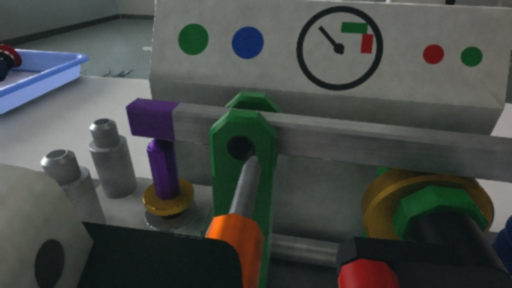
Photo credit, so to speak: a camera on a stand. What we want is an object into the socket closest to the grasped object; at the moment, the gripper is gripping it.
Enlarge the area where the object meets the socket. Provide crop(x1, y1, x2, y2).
crop(220, 90, 330, 200)
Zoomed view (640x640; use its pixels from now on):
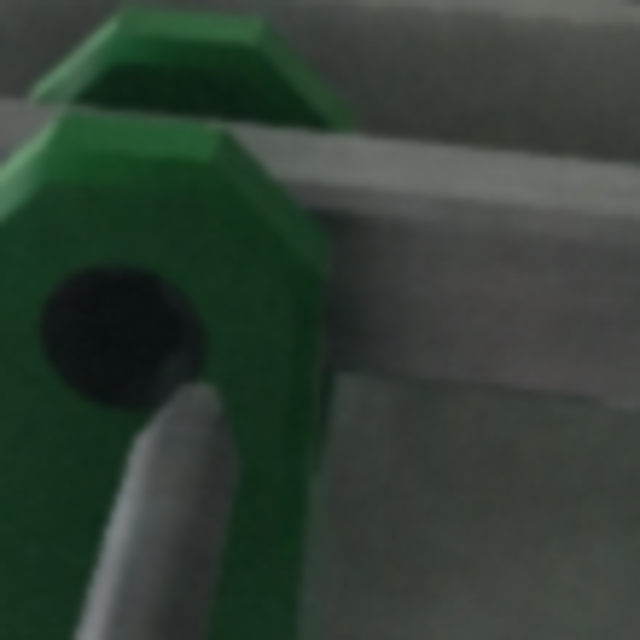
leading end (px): (200, 403)
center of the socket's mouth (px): (122, 338)
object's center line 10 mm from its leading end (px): (174, 504)
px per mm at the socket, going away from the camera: 13.4
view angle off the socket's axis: 34°
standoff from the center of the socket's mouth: 6 mm
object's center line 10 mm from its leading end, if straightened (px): (167, 507)
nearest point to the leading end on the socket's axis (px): (100, 392)
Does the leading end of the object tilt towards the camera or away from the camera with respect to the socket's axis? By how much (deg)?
2° away
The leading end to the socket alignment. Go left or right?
left
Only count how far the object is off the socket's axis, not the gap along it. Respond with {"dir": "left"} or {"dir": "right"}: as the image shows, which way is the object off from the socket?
{"dir": "right"}
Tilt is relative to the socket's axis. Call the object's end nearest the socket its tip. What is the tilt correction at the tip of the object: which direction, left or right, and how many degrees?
Right, 2°
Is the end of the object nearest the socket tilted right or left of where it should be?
left
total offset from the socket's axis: 6 mm
